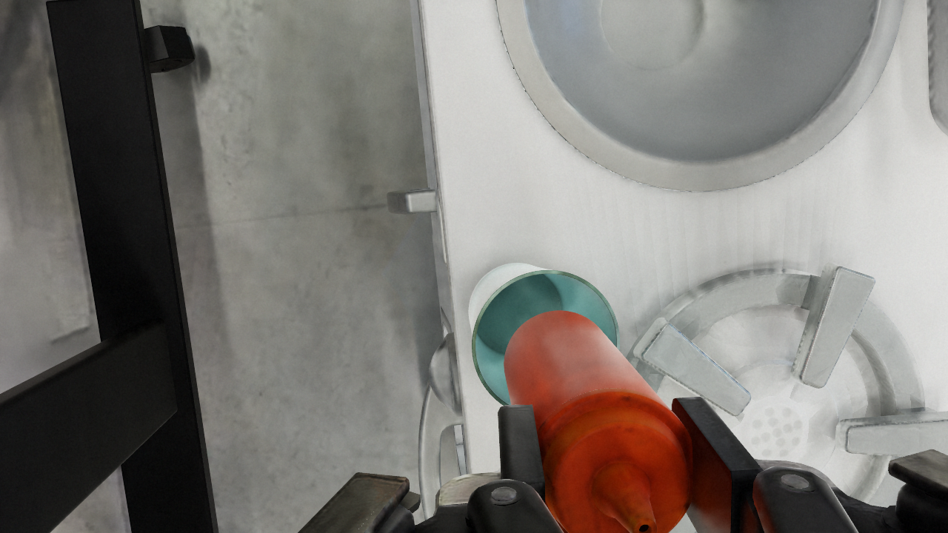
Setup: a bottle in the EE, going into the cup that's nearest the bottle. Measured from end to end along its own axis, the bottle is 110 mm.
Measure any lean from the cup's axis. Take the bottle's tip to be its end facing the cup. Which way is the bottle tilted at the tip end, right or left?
Right
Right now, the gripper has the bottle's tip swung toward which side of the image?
Right
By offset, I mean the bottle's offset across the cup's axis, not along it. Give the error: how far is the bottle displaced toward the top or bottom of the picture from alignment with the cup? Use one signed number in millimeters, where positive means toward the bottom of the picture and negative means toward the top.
+5.6 mm
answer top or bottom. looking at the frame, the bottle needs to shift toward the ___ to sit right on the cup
top
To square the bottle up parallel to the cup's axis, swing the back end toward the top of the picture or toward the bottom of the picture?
Up
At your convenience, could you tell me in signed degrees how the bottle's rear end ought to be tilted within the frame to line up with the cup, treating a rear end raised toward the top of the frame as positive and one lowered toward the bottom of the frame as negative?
+2.2°
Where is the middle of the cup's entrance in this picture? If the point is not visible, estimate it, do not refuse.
(546, 344)
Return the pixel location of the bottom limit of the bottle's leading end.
(556, 414)
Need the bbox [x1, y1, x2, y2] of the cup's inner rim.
[475, 273, 616, 413]
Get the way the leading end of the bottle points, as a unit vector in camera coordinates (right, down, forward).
[-0.03, -0.15, 0.99]
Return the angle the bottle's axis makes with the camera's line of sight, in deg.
17.4
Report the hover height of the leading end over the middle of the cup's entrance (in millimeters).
1.2
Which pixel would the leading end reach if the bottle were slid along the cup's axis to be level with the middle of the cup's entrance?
(557, 361)
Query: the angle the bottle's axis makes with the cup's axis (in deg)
4.1
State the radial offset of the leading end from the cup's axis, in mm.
6.5
